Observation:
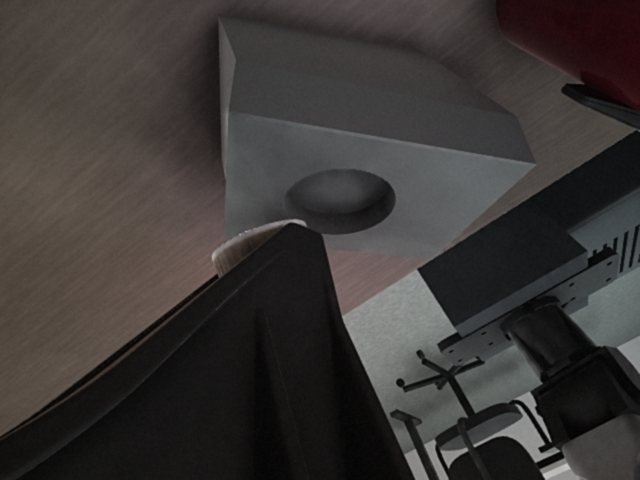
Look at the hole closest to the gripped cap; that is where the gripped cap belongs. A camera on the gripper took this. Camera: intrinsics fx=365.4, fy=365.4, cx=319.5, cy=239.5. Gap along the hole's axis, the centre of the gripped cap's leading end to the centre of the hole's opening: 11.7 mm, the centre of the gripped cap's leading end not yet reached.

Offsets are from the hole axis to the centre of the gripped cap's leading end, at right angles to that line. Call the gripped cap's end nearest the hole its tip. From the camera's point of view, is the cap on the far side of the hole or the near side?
The far side
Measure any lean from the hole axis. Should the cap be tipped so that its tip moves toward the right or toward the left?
Its tip should move toward the right.
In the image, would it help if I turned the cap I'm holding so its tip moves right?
Yes
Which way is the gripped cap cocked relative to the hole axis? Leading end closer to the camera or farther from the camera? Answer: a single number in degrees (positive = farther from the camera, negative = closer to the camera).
-16.6
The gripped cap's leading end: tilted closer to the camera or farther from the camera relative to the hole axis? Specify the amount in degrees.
16.6° closer
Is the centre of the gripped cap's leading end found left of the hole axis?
yes
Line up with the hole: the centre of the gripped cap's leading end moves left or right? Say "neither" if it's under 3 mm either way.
right
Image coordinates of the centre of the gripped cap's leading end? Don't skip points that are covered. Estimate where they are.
(259, 240)
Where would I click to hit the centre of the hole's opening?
(339, 206)
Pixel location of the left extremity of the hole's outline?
(283, 205)
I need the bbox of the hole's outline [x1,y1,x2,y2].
[283, 168, 395, 234]
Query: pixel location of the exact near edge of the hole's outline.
(345, 168)
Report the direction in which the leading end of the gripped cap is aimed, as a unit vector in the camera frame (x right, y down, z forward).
[-0.38, -0.90, 0.20]
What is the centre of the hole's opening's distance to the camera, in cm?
11.9 cm
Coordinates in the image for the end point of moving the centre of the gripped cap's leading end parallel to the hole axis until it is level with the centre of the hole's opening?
(261, 209)
